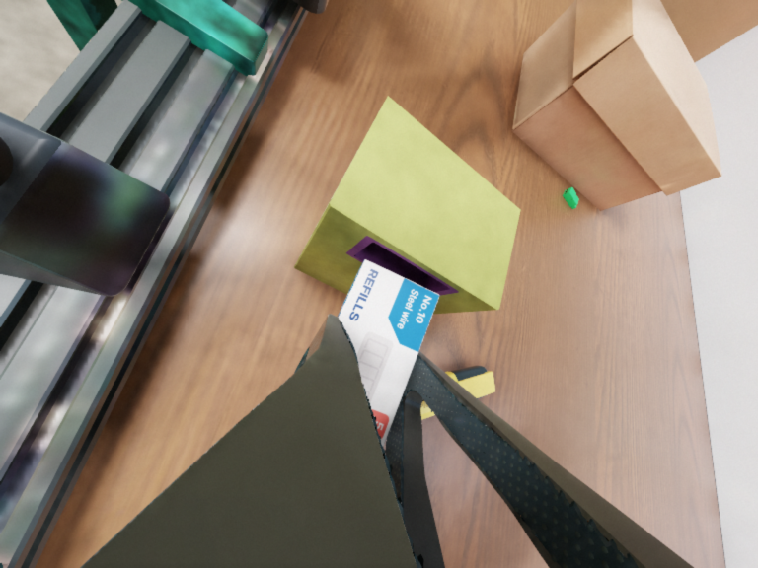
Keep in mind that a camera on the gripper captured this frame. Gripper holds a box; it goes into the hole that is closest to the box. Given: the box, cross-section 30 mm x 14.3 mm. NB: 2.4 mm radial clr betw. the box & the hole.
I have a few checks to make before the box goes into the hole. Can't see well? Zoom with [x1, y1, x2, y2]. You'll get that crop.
[320, 190, 530, 400]
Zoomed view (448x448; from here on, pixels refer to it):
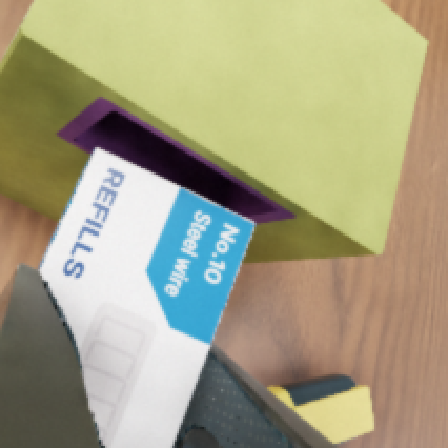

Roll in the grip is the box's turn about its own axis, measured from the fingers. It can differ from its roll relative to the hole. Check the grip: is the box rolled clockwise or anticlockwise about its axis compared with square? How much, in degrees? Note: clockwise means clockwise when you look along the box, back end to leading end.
anticlockwise, 11.6°

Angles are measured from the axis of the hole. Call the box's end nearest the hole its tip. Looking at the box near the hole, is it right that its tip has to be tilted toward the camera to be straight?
No

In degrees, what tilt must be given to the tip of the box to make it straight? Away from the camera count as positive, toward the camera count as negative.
+6.2°

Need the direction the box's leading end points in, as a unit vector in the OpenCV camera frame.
[0.39, -0.89, 0.22]

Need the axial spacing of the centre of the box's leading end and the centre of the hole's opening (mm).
3.7 mm

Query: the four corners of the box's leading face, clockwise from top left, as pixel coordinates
[96, 144], [258, 222], [226, 230], [85, 164]

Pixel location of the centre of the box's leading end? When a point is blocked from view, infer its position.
[167, 191]

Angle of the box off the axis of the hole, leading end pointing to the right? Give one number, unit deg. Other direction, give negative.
+2.1

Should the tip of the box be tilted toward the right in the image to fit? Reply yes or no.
no

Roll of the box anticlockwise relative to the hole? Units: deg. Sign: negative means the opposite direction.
+12.7

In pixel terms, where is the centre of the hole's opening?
[173, 174]

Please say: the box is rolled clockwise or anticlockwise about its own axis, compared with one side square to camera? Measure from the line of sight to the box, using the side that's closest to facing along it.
clockwise

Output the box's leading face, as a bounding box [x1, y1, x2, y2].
[85, 144, 258, 230]

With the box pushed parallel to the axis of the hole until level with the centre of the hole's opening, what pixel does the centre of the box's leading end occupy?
[174, 173]

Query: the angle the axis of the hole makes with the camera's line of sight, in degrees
66.8°
